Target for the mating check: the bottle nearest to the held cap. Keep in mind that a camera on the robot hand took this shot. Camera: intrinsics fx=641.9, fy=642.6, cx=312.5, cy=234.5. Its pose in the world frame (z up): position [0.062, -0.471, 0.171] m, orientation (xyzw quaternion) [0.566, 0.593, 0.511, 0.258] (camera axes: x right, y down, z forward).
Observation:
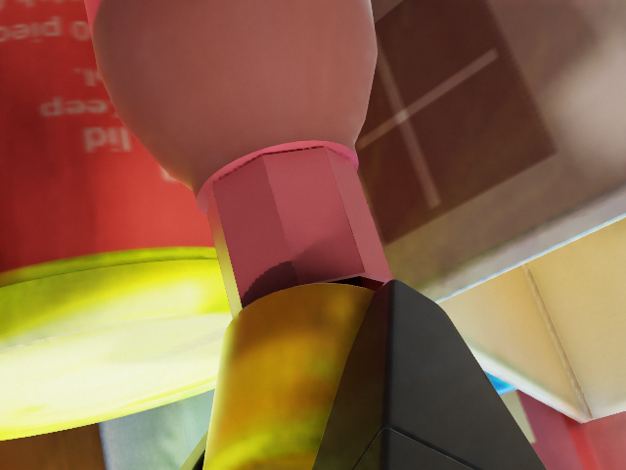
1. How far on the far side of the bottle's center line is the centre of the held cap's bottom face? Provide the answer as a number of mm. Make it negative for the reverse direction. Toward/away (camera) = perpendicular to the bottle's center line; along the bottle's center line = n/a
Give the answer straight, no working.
-4
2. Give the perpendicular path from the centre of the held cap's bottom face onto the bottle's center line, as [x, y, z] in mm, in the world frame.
[3.6, 0.6, 0.0]
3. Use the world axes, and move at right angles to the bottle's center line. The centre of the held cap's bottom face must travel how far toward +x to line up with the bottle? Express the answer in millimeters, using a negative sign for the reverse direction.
+4
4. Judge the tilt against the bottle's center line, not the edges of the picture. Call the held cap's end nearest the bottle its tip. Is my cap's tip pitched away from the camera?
Yes.
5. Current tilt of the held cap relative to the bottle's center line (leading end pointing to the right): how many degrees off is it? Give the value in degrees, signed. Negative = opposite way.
+14
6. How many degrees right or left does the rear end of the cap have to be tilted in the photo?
14° right.
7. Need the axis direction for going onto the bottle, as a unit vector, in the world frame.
[0.00, 0.00, -1.00]
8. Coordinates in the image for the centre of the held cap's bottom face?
[327, 343]
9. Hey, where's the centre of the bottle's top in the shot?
[313, 305]
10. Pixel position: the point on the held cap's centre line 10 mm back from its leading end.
[327, 397]
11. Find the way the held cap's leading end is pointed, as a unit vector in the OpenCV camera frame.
[0.03, -0.70, 0.71]
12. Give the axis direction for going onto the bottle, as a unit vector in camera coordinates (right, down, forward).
[-0.27, -0.90, 0.34]
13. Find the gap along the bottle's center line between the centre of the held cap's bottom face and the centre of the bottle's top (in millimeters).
8
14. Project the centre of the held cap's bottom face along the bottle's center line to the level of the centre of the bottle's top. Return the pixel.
[315, 299]
